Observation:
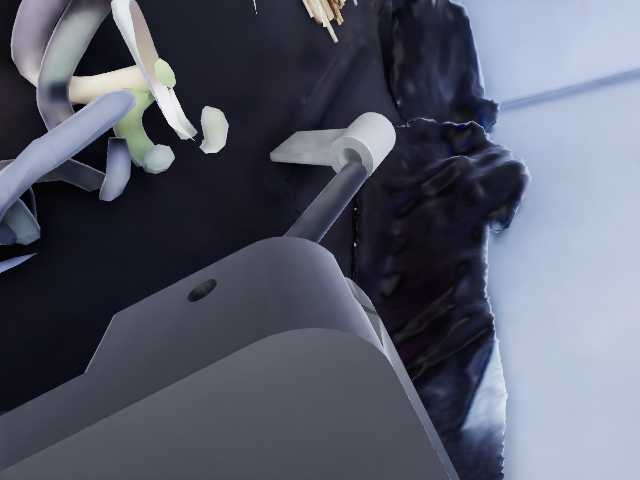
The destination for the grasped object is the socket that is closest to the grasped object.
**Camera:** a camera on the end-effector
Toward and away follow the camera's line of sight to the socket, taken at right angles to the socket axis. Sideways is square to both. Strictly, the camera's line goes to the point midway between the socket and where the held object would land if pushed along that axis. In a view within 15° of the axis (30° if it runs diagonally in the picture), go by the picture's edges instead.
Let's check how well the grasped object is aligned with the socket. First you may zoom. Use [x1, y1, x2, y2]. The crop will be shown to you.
[280, 130, 410, 260]
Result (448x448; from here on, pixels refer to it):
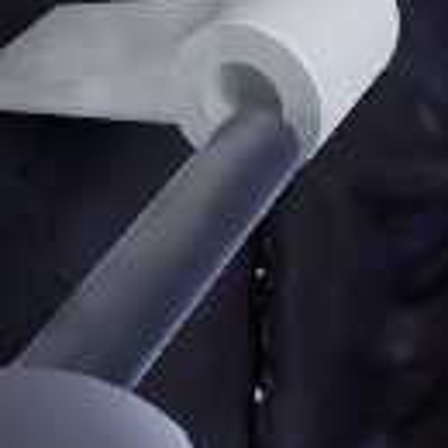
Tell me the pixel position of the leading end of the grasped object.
(260, 145)
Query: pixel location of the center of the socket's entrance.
(242, 103)
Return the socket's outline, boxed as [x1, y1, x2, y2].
[203, 62, 283, 142]
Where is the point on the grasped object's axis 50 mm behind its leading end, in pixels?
(83, 363)
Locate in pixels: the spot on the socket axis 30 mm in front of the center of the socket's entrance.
(146, 207)
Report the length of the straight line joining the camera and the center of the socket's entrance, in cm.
20.6 cm
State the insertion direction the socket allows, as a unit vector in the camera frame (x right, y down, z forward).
[0.48, -0.59, 0.65]
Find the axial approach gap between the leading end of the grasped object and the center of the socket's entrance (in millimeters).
13.3 mm
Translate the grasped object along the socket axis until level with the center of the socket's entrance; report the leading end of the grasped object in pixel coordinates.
(298, 101)
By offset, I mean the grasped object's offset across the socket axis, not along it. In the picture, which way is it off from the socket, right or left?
right
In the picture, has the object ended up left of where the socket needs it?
No
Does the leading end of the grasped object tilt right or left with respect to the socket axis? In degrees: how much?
Left, 1°
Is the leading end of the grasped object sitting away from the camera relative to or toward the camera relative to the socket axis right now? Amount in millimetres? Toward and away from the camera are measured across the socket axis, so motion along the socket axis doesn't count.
Toward, 7.1 mm
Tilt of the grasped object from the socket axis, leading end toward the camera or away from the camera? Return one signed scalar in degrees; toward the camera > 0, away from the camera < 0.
0
